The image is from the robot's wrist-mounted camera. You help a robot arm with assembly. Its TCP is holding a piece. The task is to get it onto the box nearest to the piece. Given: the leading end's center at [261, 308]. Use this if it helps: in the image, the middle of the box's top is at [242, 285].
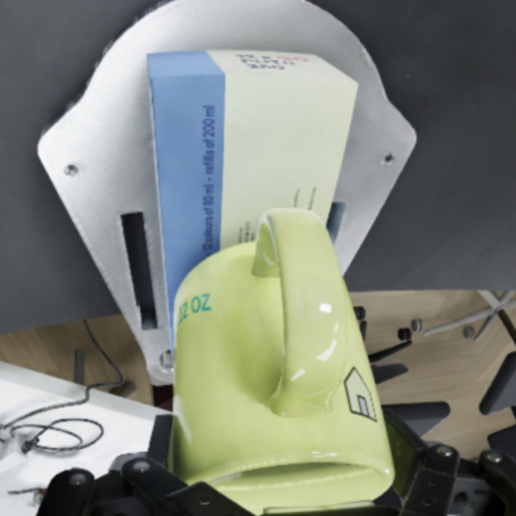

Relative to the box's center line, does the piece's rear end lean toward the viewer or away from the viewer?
toward
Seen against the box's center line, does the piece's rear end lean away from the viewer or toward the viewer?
toward
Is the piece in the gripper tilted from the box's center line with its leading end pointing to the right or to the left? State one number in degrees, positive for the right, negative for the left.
7
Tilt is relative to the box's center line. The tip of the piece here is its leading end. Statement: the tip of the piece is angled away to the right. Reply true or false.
true
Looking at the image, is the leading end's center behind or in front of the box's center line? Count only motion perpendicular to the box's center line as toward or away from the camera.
behind
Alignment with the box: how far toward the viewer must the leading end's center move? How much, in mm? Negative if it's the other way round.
11.4
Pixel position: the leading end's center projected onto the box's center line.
[245, 297]
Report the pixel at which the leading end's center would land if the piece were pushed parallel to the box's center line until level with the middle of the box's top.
[258, 296]
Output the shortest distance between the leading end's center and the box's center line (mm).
12.8 mm
